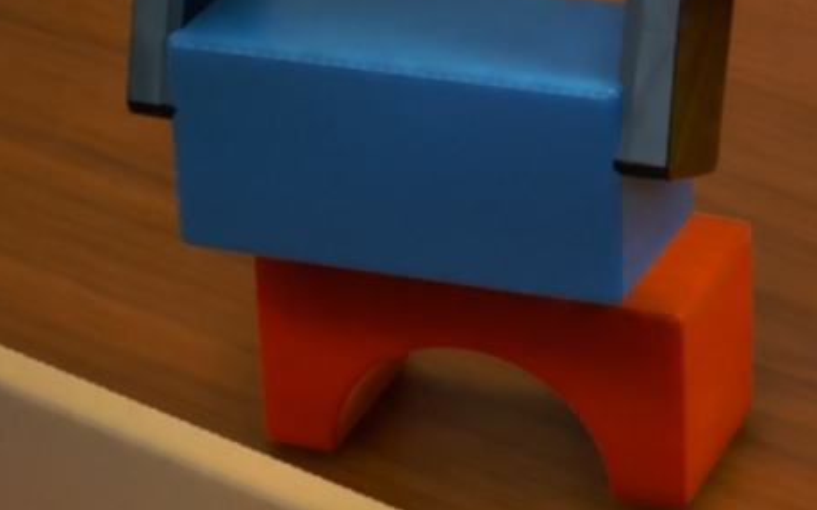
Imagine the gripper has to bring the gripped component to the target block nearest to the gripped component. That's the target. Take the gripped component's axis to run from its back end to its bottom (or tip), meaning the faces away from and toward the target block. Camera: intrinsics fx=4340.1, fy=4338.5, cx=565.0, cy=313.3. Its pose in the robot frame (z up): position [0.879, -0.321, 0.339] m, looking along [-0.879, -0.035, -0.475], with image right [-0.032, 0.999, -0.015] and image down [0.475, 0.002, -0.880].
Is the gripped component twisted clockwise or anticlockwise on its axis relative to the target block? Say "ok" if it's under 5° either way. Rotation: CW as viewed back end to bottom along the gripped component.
ok
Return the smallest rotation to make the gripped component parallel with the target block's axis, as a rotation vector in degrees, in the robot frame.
[-1, 2, 0]
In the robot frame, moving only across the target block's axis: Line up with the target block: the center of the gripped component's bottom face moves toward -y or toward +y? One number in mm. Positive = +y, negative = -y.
7
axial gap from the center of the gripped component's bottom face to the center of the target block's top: 10 mm
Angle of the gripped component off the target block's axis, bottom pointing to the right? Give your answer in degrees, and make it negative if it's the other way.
1
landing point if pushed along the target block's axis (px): (439, 303)
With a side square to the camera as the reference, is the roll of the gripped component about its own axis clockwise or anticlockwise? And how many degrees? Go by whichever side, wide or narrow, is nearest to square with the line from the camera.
clockwise, 23°
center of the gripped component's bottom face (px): (436, 231)
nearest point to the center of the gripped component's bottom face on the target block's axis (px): (502, 164)
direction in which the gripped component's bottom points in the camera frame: [0.03, 0.90, 0.44]
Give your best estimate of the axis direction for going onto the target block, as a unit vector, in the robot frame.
[0.00, 0.00, -1.00]
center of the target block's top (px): (504, 234)
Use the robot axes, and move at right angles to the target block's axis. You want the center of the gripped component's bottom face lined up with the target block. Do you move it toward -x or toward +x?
-x
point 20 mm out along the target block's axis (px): (500, 97)
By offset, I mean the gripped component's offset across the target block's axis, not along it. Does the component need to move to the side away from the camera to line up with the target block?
Yes
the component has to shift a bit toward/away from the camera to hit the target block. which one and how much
away, 19 mm
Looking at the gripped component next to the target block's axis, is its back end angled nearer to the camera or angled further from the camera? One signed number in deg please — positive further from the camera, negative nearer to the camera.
2
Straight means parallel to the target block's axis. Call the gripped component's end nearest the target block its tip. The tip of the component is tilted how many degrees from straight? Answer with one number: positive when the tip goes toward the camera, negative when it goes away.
+2°
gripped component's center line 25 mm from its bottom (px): (428, 50)
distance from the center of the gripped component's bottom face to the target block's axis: 21 mm
